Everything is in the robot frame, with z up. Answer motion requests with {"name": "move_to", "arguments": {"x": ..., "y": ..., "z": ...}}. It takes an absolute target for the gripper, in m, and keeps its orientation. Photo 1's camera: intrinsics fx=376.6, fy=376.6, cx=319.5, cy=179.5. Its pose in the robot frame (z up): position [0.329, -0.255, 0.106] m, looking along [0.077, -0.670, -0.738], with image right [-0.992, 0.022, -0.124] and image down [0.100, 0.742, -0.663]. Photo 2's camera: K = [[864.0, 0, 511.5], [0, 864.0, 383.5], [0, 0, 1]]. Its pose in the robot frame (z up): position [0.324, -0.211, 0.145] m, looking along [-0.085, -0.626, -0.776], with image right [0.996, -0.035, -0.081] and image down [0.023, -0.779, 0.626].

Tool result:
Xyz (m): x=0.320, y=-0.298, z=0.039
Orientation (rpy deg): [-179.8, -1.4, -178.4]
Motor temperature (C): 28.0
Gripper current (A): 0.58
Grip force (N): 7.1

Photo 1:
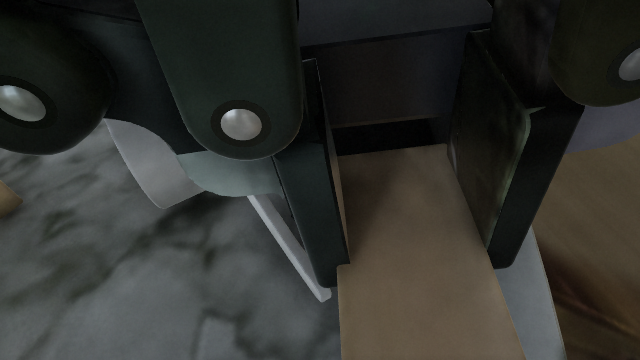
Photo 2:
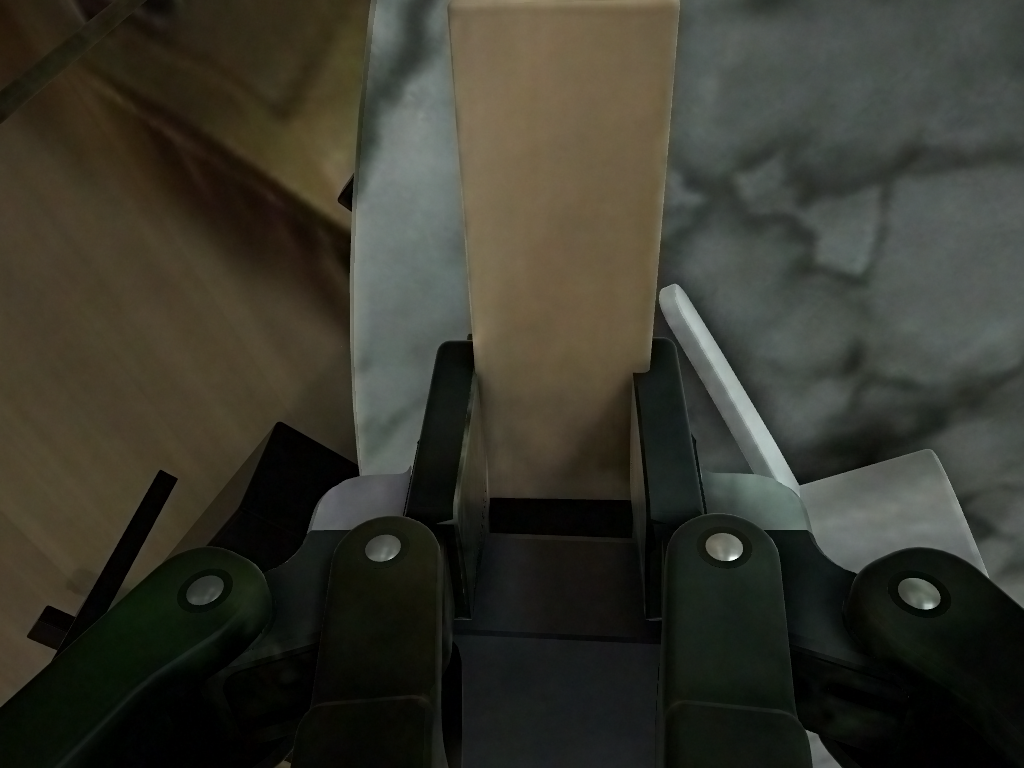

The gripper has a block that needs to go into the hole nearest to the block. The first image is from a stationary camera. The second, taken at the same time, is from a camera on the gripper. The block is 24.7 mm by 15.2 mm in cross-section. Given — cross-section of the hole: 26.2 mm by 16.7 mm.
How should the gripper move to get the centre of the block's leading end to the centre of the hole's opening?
{"name": "move_to", "arguments": {"x": 0.320, "y": -0.301, "z": 0.043}}
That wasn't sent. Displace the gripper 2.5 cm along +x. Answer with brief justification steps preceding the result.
Now at x=0.320, y=-0.298, z=0.039
Move by x=0.025, y=0.000, z=0.000
x: 0.320 + 0.025 = 0.345
y: -0.298 + 0.000 = -0.298
z: 0.039 + 0.000 = 0.039
Answer: {"name": "move_to", "arguments": {"x": 0.345, "y": -0.298, "z": 0.039}}
